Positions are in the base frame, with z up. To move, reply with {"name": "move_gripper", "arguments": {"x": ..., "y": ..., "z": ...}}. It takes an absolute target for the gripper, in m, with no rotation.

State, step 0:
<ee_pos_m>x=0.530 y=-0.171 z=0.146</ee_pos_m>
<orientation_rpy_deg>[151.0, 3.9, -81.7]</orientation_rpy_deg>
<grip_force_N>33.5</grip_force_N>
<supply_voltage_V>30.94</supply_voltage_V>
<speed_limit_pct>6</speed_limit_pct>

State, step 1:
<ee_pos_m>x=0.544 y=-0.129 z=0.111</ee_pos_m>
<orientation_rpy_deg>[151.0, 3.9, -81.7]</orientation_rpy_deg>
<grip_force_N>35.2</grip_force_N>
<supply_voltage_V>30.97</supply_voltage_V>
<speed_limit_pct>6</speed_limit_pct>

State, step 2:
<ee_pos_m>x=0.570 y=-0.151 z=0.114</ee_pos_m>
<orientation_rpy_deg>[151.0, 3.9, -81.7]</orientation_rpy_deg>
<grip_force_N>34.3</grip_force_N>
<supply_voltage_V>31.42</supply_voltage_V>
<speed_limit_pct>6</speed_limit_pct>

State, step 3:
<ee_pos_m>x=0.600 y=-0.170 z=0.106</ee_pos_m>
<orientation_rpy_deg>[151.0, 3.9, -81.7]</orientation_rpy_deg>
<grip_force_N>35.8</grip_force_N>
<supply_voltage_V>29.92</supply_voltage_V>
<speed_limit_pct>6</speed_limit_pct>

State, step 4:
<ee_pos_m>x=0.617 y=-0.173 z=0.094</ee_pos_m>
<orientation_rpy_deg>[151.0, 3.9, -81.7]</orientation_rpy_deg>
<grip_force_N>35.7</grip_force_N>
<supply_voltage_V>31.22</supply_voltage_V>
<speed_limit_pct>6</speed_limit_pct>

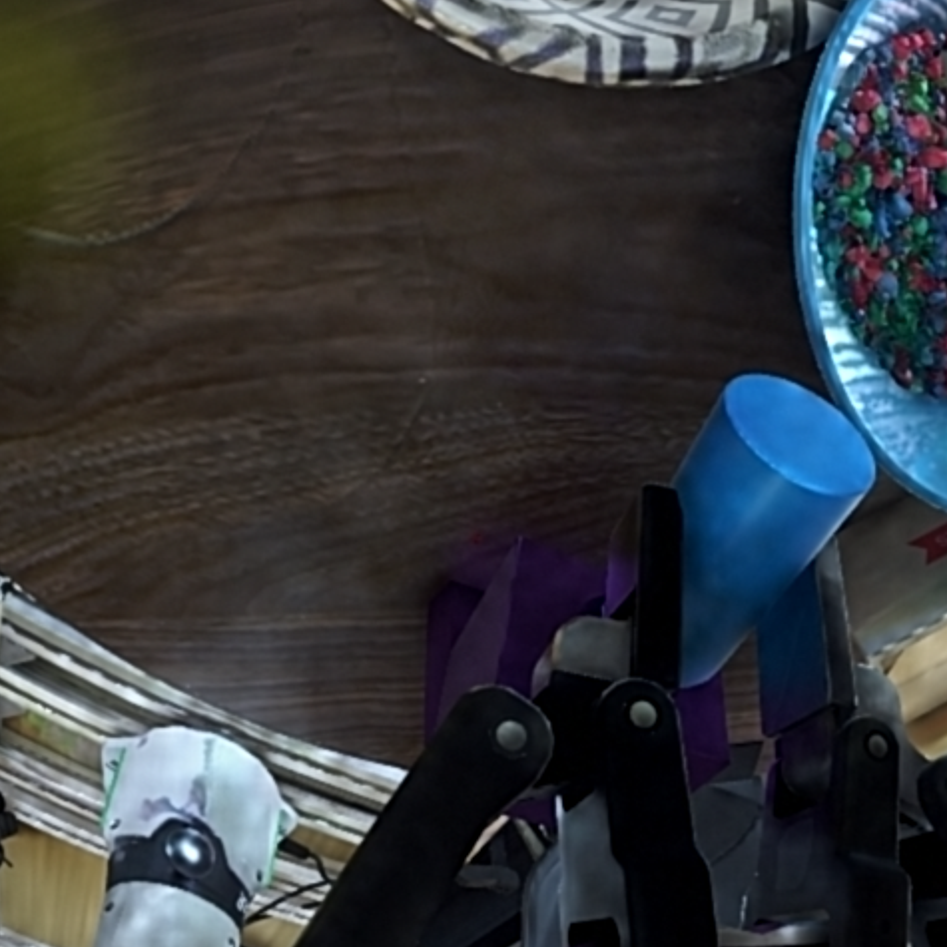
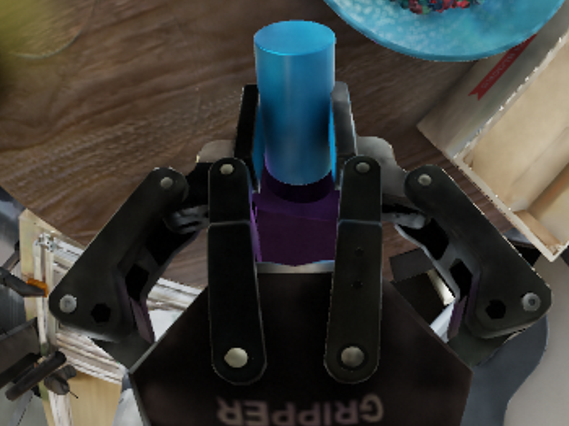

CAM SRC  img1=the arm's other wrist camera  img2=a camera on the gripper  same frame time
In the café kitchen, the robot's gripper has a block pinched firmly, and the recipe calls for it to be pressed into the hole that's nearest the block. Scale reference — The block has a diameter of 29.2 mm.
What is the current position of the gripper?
x=0.617 y=-0.173 z=0.094
